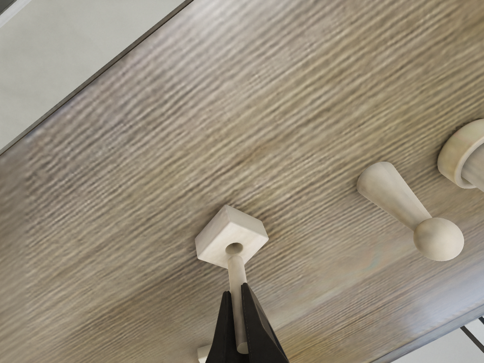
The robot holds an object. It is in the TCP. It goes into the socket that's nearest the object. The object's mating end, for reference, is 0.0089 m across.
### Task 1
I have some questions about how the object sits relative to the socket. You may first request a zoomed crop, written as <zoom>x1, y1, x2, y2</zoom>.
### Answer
<zoom>180, 230, 280, 330</zoom>
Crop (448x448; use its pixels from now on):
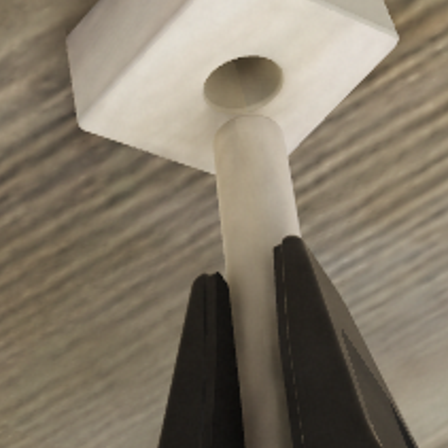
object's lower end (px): (247, 138)
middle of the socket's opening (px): (243, 87)
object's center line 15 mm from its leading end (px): (262, 236)
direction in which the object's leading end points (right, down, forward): [-0.13, -0.52, 0.84]
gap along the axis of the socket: 3.5 mm
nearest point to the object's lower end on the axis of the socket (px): (249, 108)
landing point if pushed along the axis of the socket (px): (242, 116)

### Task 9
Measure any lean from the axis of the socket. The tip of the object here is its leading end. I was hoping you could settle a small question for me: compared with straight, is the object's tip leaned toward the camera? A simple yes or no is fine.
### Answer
No

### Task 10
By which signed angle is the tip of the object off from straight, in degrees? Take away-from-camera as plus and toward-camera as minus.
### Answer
+4.8°

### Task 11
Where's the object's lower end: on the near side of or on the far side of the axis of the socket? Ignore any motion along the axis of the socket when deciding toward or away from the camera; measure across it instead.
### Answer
far side

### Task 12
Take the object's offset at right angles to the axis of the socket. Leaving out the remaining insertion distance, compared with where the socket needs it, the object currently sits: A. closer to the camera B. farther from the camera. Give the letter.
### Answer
B

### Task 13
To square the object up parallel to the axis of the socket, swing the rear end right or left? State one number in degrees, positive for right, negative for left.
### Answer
4.8
